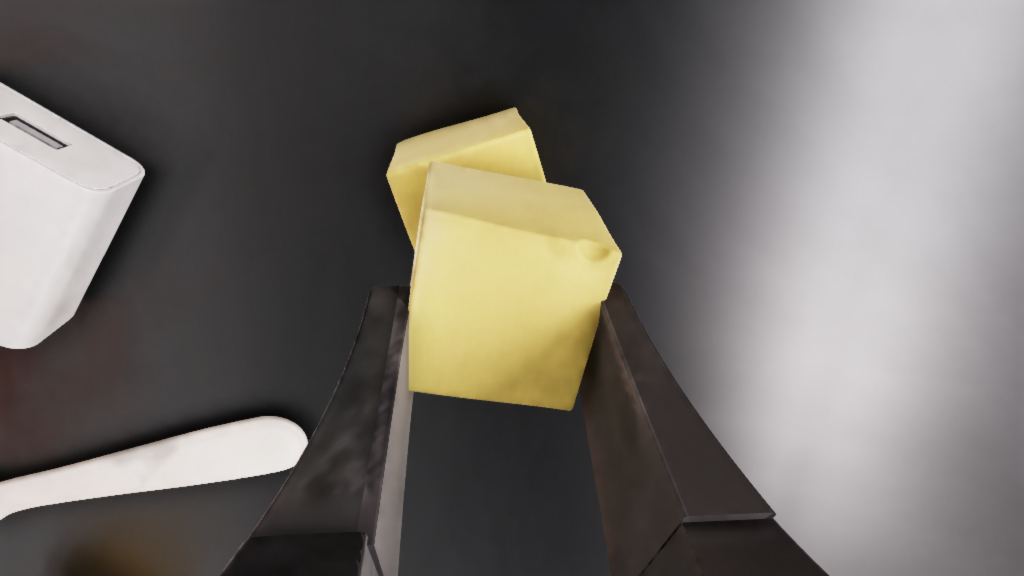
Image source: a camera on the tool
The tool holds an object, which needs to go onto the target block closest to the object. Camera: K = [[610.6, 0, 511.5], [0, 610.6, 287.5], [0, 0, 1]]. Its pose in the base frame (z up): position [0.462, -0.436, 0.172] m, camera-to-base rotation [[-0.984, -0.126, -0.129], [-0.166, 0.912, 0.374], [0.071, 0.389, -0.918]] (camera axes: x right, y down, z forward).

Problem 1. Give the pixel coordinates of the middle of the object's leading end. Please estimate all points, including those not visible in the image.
(493, 248)

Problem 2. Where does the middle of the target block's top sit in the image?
(480, 221)

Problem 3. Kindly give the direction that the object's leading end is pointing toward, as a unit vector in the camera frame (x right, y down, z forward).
[-0.08, -0.43, 0.90]

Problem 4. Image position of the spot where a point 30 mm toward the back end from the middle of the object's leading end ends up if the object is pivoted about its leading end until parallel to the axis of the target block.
(500, 304)

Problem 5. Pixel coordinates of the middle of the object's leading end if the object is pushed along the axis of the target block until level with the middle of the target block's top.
(492, 237)

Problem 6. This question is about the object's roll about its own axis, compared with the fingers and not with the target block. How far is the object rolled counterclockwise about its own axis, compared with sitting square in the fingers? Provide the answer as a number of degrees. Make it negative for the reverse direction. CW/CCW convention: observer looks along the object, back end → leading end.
-9.5

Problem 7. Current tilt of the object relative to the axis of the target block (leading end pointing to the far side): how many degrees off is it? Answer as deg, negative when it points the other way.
-2.9

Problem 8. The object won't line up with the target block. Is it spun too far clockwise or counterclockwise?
It's spun 27.1° too far clockwise.

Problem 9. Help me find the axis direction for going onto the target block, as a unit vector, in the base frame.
[0.00, 0.00, -1.00]

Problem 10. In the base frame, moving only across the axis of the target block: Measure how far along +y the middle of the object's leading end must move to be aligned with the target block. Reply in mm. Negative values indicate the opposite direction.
-3.4

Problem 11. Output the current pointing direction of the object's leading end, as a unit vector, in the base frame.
[0.02, -0.05, -1.00]

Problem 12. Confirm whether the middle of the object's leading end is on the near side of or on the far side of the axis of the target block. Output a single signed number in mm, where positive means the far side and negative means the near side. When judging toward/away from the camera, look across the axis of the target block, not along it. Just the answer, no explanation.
+4.2

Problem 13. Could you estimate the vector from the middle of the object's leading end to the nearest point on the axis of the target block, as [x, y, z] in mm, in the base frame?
[3.3, -3.4, 0.0]
